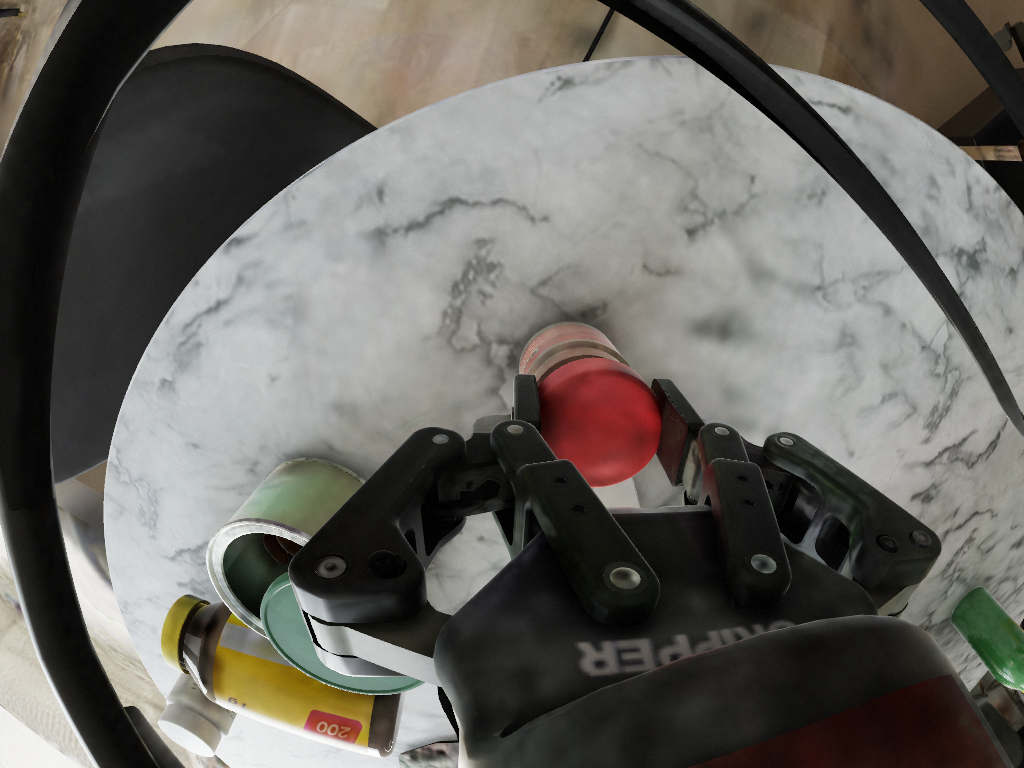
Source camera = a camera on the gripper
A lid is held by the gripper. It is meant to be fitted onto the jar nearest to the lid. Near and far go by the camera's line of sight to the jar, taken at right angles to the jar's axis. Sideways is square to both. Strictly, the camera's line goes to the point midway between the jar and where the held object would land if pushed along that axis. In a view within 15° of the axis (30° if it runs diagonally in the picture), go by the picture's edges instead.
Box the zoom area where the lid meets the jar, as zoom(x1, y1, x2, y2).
zoom(490, 310, 700, 520)
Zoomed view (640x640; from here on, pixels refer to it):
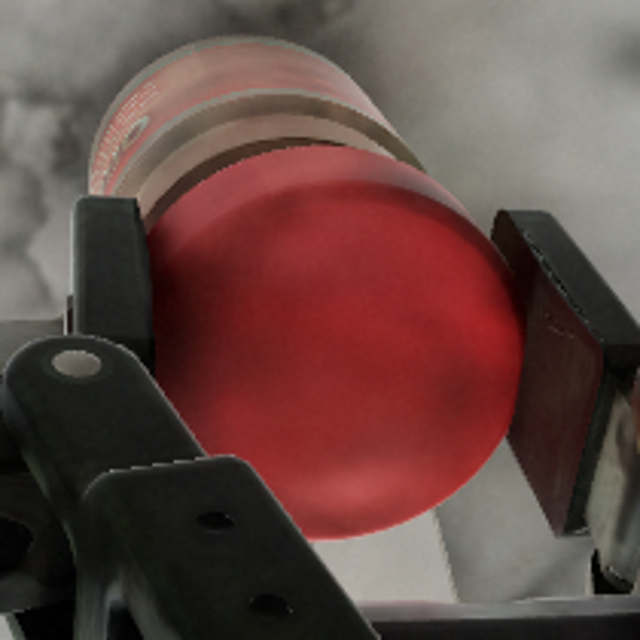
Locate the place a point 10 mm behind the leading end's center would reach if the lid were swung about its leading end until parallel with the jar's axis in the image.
(324, 364)
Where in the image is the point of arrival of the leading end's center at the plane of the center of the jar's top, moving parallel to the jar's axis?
(299, 292)
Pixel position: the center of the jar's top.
(293, 299)
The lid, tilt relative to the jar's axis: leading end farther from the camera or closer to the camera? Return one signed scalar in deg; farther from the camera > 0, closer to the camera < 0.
-4
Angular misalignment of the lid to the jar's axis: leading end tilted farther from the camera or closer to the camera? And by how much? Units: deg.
Closer, 4 degrees
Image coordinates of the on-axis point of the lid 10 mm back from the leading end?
(328, 369)
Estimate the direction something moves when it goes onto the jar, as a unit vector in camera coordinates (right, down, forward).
[0.02, -0.33, 0.94]
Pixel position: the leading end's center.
(311, 327)
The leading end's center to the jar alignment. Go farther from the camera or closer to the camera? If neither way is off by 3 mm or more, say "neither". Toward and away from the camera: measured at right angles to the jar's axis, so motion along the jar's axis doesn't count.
neither
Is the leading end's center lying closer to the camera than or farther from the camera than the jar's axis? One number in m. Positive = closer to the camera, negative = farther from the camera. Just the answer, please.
+0.0006
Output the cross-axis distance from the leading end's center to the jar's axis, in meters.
0.0012 m
